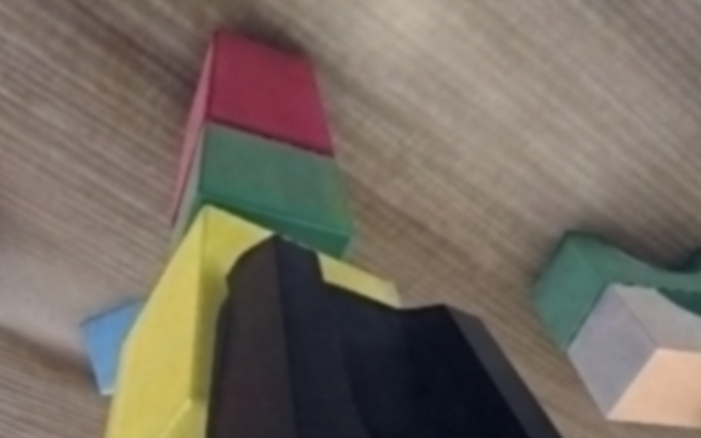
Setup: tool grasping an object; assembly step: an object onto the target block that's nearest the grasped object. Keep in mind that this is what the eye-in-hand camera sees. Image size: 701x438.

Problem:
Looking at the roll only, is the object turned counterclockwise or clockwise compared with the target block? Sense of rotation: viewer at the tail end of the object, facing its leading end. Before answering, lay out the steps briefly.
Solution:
Across its leading end, its midline runs from (158, 279) to (338, 347)
Matched to the target block, that would run from (153, 293) to (346, 335)
So it's rolled about 11° clockwise
Answer: clockwise
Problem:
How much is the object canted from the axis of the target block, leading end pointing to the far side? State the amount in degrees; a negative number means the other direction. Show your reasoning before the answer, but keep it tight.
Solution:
Leading end at (253, 315)
10 mm back along its center line: (254, 368)
If it were straight, that would be at (254, 364)
The difference has a component of 4.0 px to the far side
At about 5.47 px/mm, that's 4.0 / 5.47 = 0.7 mm
Its tail end leans asin(0.7 / 10) = 4° that way, so its leading end points to the near side
Answer: -4
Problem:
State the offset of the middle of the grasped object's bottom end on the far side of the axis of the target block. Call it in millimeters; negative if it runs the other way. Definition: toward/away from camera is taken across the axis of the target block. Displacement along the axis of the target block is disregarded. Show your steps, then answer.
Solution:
Leading end at (253, 315), target block at (254, 279)
Gap along the axis ≈ 23.9 mm
Pushed straight on, it lands at (251, 225)
Its miss has a component of 54.2 px to the near side
Scale that way ≈ 4.65 px/mm
Offset = 54.2 / 4.65 = 11.7 mm
Answer: -11.7
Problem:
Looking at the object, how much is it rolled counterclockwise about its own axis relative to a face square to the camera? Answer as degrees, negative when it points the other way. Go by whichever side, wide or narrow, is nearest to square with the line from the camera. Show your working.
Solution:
Across its leading end, its midline runs from (158, 279) to (338, 347)
Square to the camera, that would run from (151, 316) to (354, 313)
So it's rolled about 29° clockwise
Answer: -29
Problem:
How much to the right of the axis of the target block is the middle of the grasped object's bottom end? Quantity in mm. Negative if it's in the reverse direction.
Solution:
-0.3
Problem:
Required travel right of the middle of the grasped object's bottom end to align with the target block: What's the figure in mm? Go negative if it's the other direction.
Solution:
0.3
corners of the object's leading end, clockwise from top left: (204, 200), (396, 283), (289, 400), (121, 344)
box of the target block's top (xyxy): [158, 190, 360, 352]
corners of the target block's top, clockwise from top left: (196, 190), (360, 234), (301, 352), (158, 320)
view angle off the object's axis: 44°
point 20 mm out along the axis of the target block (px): (255, 355)
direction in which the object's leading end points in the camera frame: [-0.01, -0.68, 0.73]
